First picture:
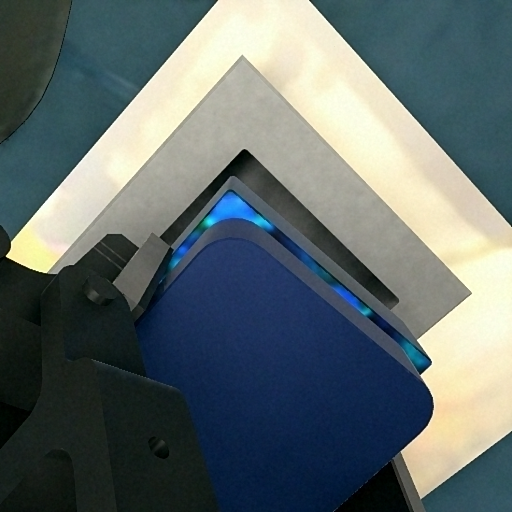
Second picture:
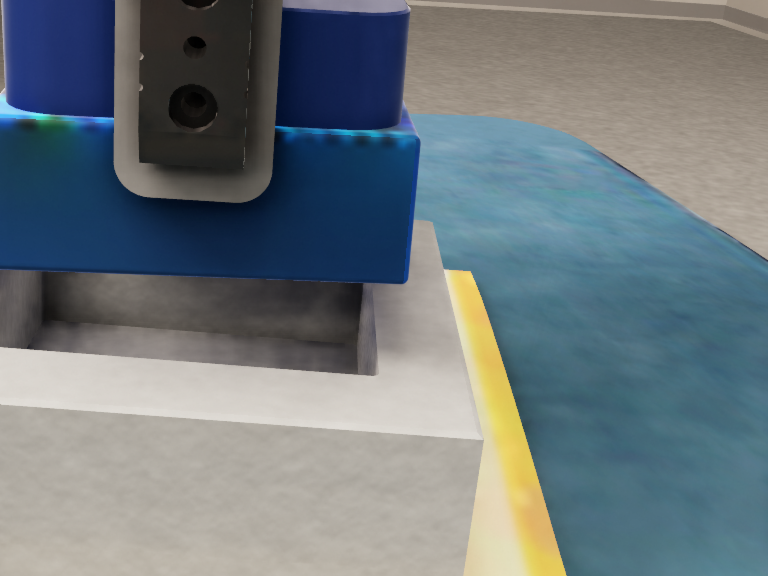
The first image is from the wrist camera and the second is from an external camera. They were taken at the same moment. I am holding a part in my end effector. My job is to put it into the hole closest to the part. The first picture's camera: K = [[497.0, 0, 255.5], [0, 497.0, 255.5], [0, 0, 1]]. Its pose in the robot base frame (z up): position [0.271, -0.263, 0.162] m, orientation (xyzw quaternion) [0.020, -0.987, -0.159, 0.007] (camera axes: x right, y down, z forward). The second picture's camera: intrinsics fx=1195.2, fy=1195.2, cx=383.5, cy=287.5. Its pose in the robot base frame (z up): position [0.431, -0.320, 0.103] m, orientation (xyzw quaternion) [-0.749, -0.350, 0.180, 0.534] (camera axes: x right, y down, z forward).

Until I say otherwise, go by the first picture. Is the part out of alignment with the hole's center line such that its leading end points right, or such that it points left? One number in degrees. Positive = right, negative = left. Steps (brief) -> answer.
Leading end at [245, 333]
30 mm back along its center line: [245, 391]
If it were straight, that would be at [244, 395]
The difference has a component of 1.2 px right
At about 4.47 px/mm, that's 1.2 / 4.47 = 0.3 mm
Its tail end leans asin(0.3 / 30) = 1° that way, so its leading end points left
So: -1

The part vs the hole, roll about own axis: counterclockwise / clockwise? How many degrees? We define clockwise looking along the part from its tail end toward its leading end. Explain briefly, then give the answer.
Across its leading end, its midline runs from [156, 263] to [327, 397]
Matched to the hole, that would run from [160, 258] to [323, 401]
So it's rolled about 3° counterclockwise
So: 3° counterclockwise

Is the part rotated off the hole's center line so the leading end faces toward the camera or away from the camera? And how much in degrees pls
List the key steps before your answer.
If it were straight, the part would be seen about 27° from end-on
It's seen about 25° from end-on
Its tail end leans 27 - 25 = 2° toward the camera, so its leading end points away from the camera
So: 2° away

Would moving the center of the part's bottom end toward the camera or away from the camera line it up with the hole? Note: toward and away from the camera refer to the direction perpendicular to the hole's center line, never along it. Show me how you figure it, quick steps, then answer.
The first picture: leading end at [245, 333], hole at [247, 303]
The second picture: leading end at [210, 211], hole at [188, 281]
Let g be the gap along the axis, d the offset away from the first picture's camera, and s the offset to the right in the first picture
s ≈ -0.4 mm
In the first picture it looks 8.4 mm out along the axis: 0.4 g + 0.92 d = 8.4
In the second picture it looks 12.4 mm out along the axis: 0.93 g + 0.22 d + 0.3 s = 12.4
Solving: g = 12.6 mm, d = 3.7 mm
So: toward

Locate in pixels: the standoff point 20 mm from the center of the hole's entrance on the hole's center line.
[247, 333]

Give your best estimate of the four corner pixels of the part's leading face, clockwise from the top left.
[232, 173], [404, 322], [256, 466], [86, 344]

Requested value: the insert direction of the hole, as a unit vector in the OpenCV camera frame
[-0.01, -0.31, 0.95]

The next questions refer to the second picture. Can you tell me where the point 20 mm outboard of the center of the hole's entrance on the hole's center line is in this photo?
[193, 172]

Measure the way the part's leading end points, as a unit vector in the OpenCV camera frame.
[-0.08, 0.92, 0.38]

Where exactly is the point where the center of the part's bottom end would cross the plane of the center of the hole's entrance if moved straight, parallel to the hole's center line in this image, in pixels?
[206, 277]

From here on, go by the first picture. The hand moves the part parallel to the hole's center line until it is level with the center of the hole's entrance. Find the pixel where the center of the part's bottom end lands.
[246, 314]

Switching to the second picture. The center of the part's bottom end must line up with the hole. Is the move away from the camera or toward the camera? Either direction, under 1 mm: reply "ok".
toward

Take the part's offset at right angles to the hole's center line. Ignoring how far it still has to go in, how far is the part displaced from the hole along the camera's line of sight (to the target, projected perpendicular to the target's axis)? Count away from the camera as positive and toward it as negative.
+1.9 mm
